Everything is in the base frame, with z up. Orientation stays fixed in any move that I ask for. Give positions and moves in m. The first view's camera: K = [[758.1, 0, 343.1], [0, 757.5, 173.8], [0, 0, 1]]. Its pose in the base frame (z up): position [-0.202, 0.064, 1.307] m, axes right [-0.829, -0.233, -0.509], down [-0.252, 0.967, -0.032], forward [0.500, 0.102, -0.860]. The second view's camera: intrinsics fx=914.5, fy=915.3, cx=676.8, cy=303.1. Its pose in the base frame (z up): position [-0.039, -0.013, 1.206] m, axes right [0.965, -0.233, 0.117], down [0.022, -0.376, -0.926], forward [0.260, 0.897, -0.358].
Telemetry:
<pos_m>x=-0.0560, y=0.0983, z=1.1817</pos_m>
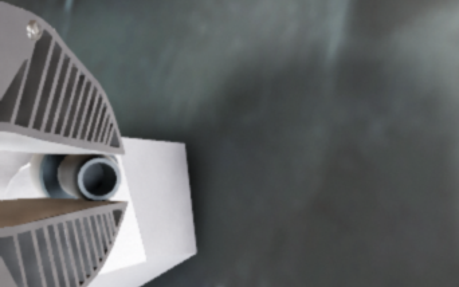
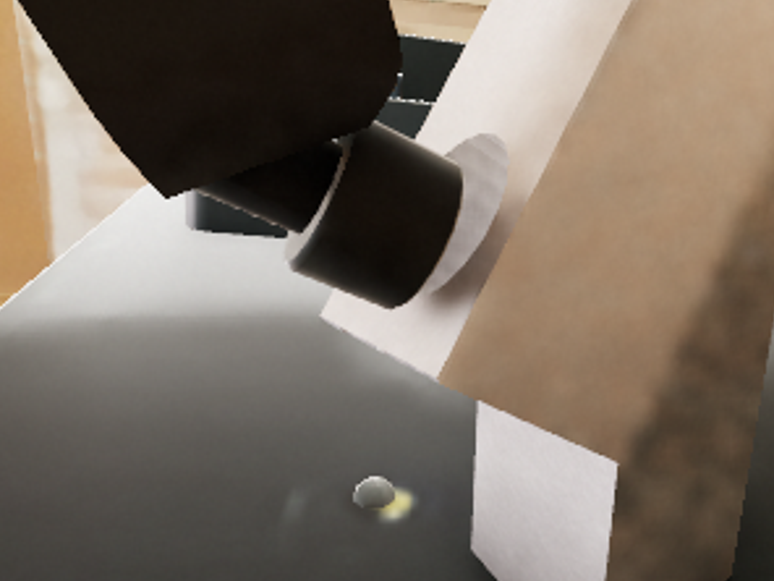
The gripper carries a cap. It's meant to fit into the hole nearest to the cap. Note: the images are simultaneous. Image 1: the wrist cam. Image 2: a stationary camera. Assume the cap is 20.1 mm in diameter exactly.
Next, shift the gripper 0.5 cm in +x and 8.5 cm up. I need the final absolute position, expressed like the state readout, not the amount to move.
x=-0.0510, y=0.0983, z=1.2667

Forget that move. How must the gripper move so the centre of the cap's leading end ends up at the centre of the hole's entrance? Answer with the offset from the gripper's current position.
x=0.0022, y=0.0098, z=0.0003
